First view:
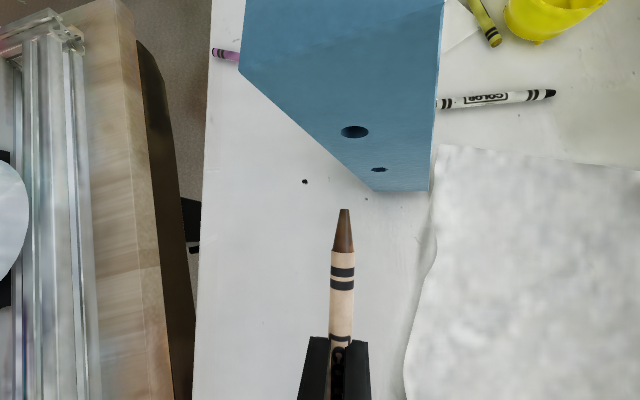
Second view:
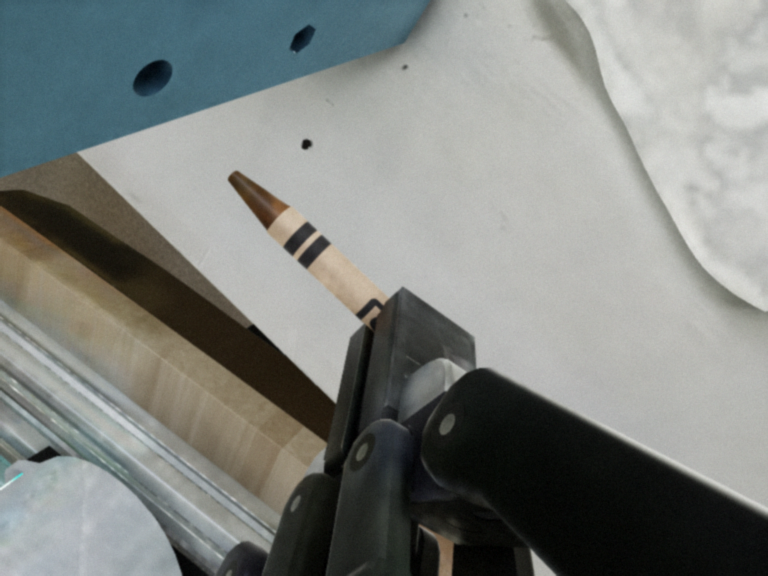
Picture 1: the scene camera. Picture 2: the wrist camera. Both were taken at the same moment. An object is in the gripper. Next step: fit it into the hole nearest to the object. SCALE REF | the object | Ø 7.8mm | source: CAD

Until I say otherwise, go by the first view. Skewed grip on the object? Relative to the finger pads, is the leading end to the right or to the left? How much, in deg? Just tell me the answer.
0°

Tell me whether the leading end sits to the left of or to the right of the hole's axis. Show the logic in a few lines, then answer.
Leading end at (344, 208), hole at (354, 132)
Gap along the axis ≈ 26.1 mm
Pushed straight in, it lands at (347, 133)
Its miss has a component of 6.5 px to the left
Scale that way ≈ 2.95 px/mm
Offset = 6.5 / 2.95 = 2.2 mm
Final answer: Left

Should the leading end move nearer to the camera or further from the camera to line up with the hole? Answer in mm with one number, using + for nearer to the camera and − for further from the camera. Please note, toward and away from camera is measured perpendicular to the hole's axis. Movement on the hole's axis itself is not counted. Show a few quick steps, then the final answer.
The first view: leading end at (344, 208), hole at (354, 132)
The second view: leading end at (232, 174), hole at (153, 78)
Let g be the gap along the axis, d the offset away from the first view's camera, and s the offset to the right in the first view
s ≈ -2.2 mm
In the first view it looks 23.9 mm out along the axis: 0.91 g + 0.42 d + 0.01 s = 23.9
In the second view it looks -1.5 mm across the axis (right is positive): 0.54 d + 0.84 s = -1.5
Solving: g = 26.0 mm, d = 0.6 mm
Final answer: +0.6

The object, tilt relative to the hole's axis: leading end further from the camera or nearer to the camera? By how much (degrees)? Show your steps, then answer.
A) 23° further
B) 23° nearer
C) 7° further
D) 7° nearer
If it were straight, the object would be seen about 84° from end-on
It's seen about 91° from end-on
Its tail end leans 91 - 84 = 7° further from the camera, so its leading end points nearer to the camera
Final answer: D
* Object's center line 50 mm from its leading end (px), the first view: (339, 362)
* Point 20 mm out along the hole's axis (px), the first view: (352, 190)
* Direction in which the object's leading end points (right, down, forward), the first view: [0.04, -1.00, 0.01]
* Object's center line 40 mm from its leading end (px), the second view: (369, 303)
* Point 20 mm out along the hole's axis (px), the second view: (216, 146)
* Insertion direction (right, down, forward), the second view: [-0.68, -0.73, 0.05]
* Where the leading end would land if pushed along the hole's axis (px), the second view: (151, 86)
